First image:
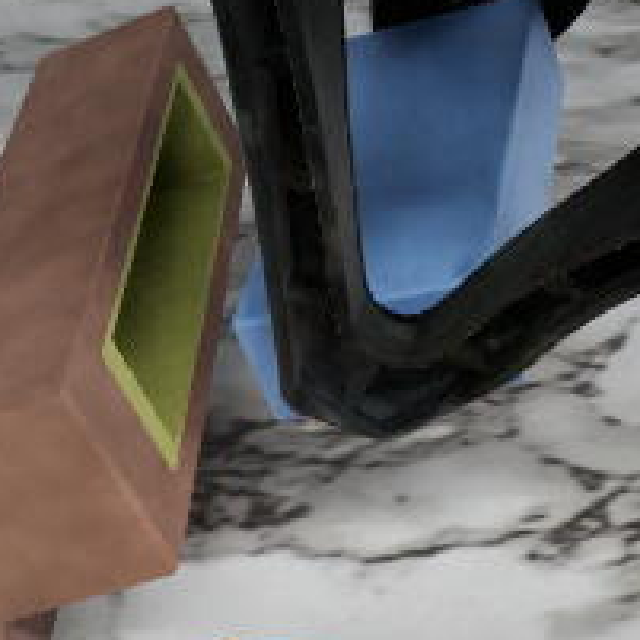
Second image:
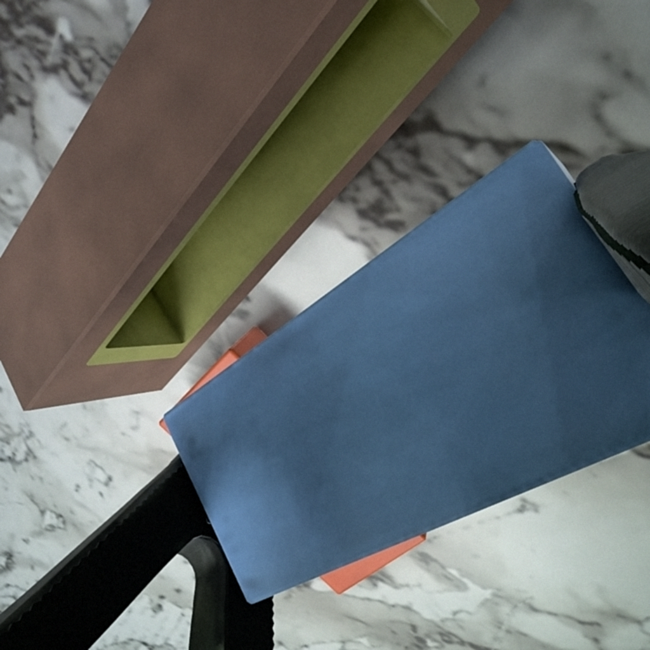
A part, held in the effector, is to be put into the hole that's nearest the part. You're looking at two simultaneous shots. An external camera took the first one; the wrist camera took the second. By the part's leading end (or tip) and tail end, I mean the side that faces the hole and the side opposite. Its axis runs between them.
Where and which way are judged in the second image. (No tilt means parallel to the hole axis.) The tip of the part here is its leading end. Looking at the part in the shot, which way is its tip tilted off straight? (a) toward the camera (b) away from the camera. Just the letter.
a

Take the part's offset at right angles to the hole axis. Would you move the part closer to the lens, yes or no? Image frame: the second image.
Yes

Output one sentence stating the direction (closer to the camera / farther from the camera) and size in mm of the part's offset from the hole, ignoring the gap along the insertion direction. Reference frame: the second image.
The part is 2.0 mm farther from the camera.

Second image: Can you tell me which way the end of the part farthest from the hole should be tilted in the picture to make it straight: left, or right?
Right
